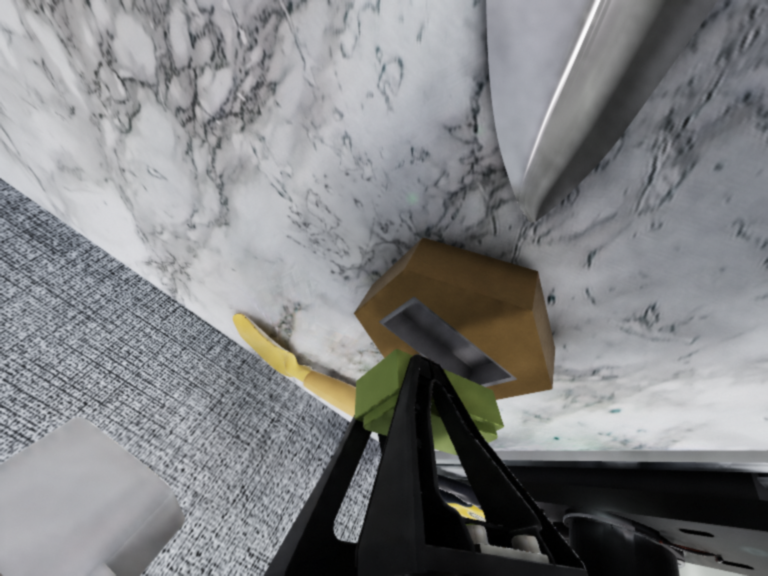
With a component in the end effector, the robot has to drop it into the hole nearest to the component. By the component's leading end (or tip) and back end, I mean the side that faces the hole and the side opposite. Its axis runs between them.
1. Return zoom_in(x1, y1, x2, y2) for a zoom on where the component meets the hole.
zoom_in(330, 230, 610, 510)
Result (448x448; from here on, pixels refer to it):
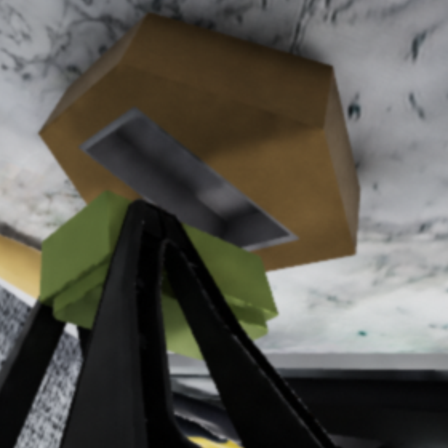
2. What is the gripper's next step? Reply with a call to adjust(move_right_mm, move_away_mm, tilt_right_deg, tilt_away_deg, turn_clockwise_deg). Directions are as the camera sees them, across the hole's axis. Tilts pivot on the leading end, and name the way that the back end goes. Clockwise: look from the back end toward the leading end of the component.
adjust(2.2, -1.0, -25, 6, -4)
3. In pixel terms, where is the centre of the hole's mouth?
(183, 190)
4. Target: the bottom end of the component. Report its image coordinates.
(154, 249)
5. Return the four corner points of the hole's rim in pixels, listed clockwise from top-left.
(85, 150), (138, 113), (291, 235), (219, 253)
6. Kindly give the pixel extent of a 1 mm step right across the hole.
3.1
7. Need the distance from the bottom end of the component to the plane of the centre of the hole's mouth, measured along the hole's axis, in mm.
23.3 mm
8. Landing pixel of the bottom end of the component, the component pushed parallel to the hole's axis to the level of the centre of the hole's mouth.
(176, 189)
